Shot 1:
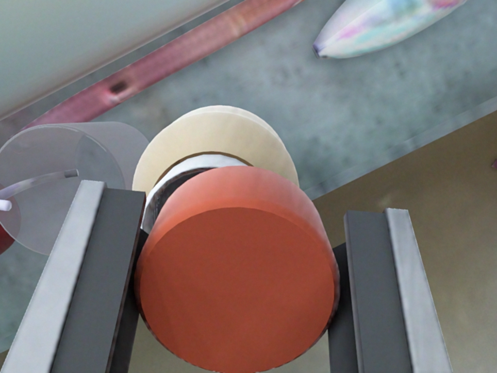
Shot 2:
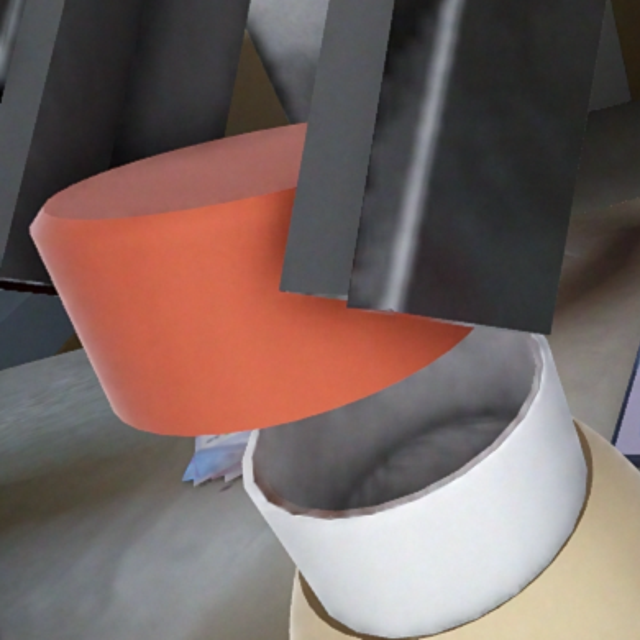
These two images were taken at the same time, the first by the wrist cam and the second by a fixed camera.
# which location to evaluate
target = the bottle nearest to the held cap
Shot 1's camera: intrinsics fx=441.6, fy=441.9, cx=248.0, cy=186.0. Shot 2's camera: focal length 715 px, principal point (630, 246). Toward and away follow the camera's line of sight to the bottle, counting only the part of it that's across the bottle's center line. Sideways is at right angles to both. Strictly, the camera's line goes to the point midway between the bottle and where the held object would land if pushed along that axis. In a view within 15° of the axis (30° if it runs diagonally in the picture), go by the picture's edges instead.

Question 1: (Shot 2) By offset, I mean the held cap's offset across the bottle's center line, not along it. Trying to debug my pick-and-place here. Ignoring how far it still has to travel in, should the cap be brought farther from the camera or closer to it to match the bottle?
Closer
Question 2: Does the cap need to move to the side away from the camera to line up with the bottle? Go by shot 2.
No
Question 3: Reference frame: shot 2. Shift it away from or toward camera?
Toward
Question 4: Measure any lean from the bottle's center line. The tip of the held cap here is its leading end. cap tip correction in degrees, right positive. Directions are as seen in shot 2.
8
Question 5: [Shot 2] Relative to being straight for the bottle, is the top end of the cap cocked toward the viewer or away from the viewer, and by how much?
Away from the viewer, 4°
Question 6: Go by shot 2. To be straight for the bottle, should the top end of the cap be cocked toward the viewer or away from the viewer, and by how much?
Toward the viewer, 4°
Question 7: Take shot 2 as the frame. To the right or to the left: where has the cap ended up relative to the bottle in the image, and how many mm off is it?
To the left, 4.8 mm
